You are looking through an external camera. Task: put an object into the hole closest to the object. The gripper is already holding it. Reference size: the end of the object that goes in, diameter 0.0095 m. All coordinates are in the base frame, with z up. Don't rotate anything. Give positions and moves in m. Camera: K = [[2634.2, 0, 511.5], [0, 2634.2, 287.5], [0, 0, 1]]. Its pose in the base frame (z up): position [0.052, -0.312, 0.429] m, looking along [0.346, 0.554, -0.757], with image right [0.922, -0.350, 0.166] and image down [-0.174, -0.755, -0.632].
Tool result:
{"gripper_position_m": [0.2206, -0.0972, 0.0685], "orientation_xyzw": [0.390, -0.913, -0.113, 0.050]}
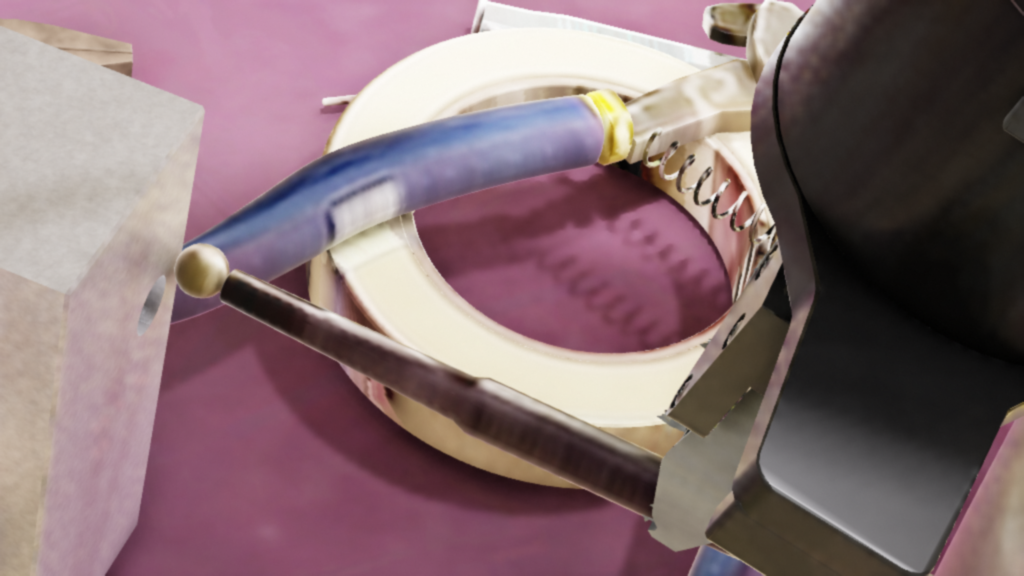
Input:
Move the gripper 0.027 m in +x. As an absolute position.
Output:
[0.2476, -0.0972, 0.0685]
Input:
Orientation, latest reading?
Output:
[0.390, -0.913, -0.113, 0.050]
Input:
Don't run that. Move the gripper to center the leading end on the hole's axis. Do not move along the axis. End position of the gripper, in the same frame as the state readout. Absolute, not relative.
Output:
[0.2140, -0.1047, 0.0665]
